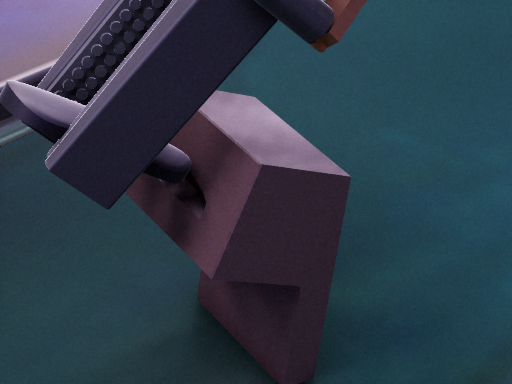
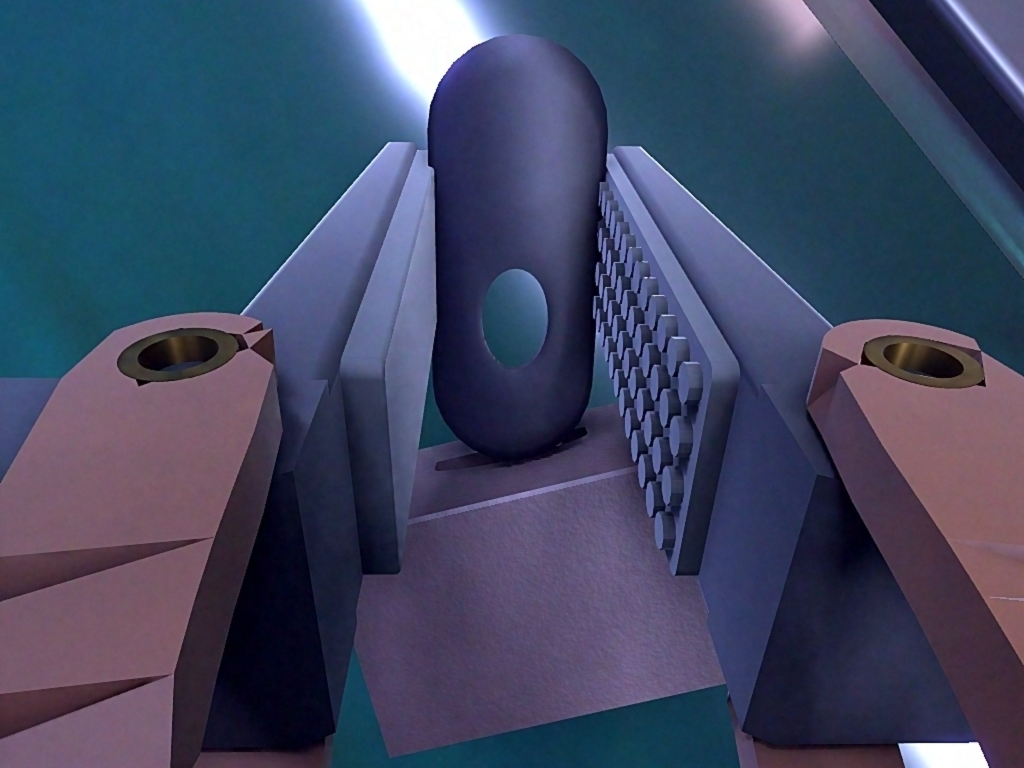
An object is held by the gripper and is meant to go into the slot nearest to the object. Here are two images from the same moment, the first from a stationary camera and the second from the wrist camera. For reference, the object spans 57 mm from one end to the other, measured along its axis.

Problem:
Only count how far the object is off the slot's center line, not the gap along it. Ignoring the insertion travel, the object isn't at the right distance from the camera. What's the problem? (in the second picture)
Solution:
It's too close to the camera.
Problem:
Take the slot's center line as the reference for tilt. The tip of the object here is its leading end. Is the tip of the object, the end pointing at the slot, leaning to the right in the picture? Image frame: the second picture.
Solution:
No
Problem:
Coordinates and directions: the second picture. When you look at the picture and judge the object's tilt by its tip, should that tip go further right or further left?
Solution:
The tip should go further right.
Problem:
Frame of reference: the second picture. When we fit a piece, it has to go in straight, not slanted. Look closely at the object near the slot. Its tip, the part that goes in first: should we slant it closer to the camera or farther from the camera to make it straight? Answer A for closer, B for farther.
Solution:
A
